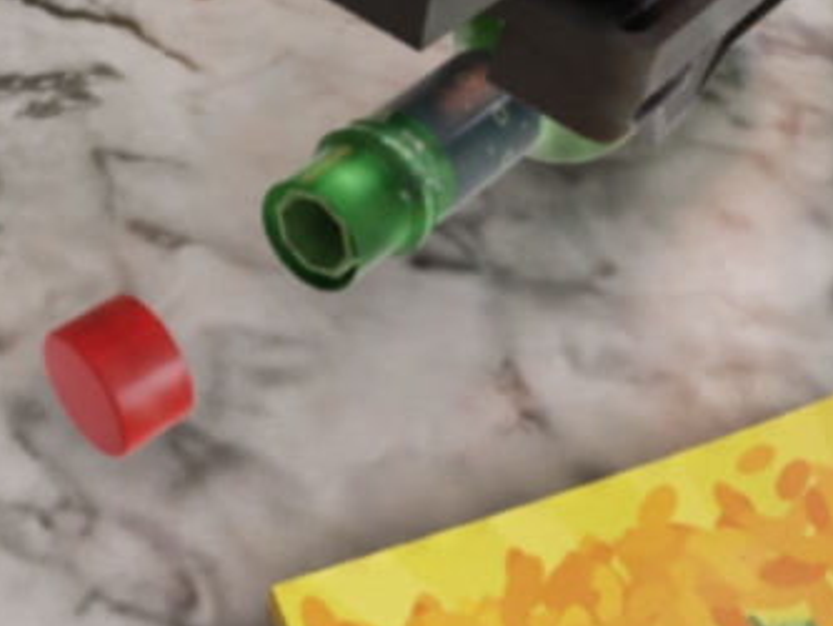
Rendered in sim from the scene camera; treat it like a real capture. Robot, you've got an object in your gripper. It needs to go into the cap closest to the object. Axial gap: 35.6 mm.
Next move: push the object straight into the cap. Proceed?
Not yet. Tilt the object's back end 4 degrees down in the image and 5 degrees toward the camera, pivoting on its leading end. Move the object 3.3 mm down in the image and 5.0 mm away from the camera. Then guide it straight in.
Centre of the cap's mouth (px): [149, 355]
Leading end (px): [308, 237]
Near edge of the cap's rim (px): [173, 341]
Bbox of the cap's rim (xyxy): [109, 295, 192, 414]
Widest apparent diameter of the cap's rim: 135 px
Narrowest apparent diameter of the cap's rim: 53 px
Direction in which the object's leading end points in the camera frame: [-0.65, 0.46, -0.60]
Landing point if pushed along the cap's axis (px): [149, 332]
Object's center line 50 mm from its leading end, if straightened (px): [489, 128]
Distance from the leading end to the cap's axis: 5.9 mm
